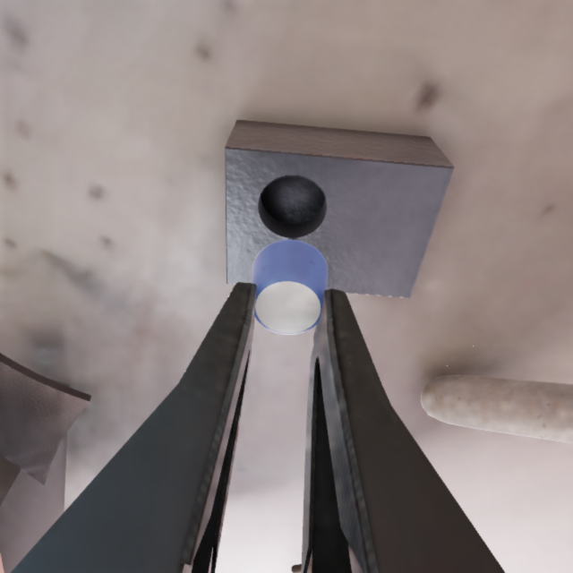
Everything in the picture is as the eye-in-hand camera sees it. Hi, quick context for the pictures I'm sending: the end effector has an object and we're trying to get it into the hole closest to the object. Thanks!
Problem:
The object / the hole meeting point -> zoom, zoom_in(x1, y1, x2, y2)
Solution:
zoom_in(190, 130, 390, 330)
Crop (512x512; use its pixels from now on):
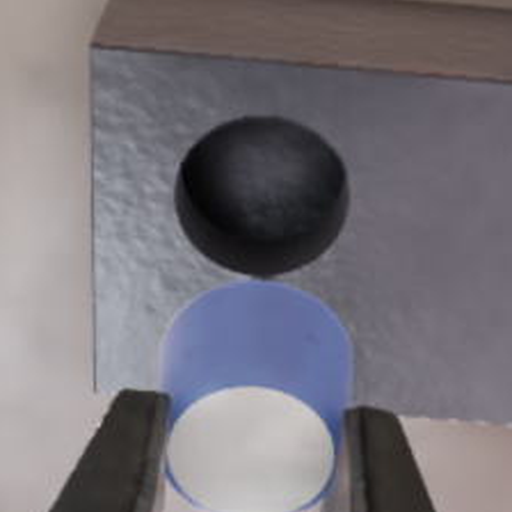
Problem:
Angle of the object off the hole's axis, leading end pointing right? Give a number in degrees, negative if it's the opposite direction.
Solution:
1
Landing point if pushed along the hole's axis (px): (260, 237)
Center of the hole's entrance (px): (261, 199)
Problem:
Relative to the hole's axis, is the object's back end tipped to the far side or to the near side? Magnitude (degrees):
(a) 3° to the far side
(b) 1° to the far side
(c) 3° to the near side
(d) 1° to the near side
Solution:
c
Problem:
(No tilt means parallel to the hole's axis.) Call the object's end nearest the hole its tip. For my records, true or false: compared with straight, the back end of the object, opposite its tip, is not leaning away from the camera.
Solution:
True
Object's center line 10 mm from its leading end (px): (252, 420)
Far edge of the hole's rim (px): (259, 276)
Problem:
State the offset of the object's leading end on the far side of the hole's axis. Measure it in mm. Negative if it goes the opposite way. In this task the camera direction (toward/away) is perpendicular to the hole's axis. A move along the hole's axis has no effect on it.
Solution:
5
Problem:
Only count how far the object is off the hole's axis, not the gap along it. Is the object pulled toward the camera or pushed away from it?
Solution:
pushed
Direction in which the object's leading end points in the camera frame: [0.04, -0.56, 0.83]
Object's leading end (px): (255, 364)
